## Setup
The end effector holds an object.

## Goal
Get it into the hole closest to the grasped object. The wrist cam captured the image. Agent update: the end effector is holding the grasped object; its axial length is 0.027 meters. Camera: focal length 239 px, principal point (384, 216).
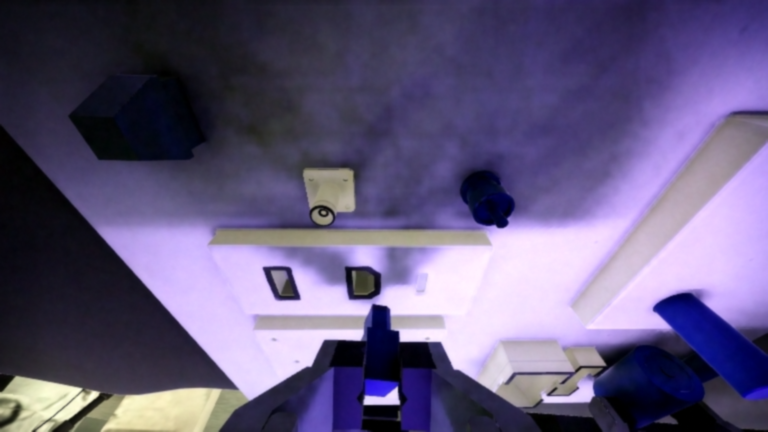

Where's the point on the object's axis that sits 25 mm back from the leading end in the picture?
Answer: (375, 382)

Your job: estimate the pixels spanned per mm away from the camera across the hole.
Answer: 1.4

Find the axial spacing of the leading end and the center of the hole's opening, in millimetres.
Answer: 12.4 mm

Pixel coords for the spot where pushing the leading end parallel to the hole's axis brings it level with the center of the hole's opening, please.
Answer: (377, 290)

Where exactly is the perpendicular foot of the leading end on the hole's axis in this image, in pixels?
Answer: (362, 308)

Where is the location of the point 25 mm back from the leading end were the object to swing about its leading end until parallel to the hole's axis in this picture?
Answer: (376, 380)

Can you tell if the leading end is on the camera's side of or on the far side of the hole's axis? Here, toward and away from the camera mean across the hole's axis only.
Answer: far side

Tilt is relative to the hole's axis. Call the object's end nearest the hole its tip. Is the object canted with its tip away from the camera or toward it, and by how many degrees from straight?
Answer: Tip toward the camera, 6°

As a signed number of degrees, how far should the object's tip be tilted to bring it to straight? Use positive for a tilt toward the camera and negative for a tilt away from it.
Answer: -6°

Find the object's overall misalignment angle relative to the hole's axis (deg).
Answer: 6°
